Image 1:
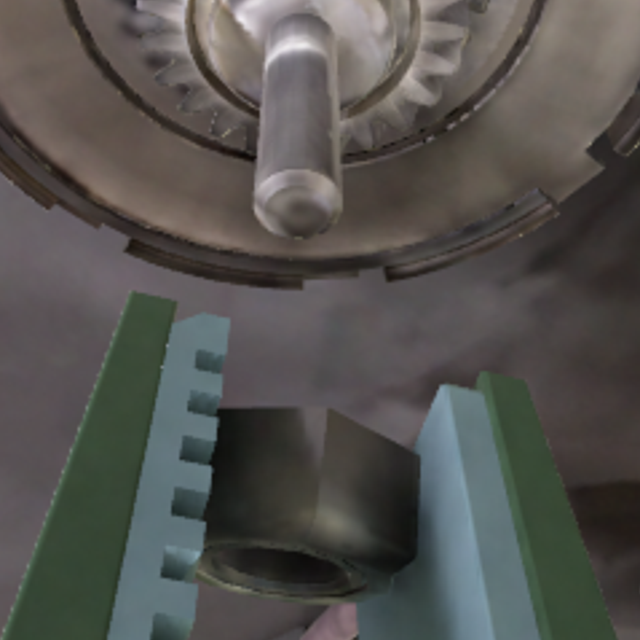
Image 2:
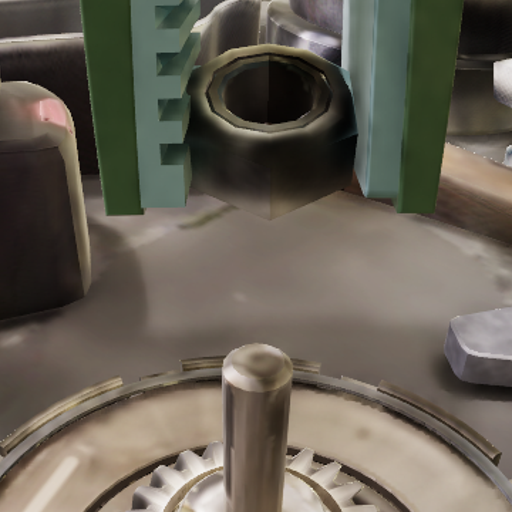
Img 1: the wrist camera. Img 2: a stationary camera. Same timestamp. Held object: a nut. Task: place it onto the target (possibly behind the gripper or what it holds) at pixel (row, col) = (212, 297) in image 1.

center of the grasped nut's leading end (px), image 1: (295,455)
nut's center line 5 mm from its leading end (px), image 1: (286,522)
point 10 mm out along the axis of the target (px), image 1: (296,281)
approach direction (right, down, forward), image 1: [0.00, -0.55, 0.83]
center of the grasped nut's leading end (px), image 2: (268,152)
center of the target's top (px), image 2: (258,361)
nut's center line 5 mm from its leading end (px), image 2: (268,116)
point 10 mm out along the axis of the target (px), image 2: (260,298)
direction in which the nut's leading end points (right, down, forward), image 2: [-0.04, 0.61, 0.79]
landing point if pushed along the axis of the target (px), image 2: (259,359)
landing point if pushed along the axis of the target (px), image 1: (300,211)
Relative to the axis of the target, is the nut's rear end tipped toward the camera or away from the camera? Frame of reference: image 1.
away
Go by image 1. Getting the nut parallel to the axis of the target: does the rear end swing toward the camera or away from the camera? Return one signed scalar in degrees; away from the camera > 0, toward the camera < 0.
-17
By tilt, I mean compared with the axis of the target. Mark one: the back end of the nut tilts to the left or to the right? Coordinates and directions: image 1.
left
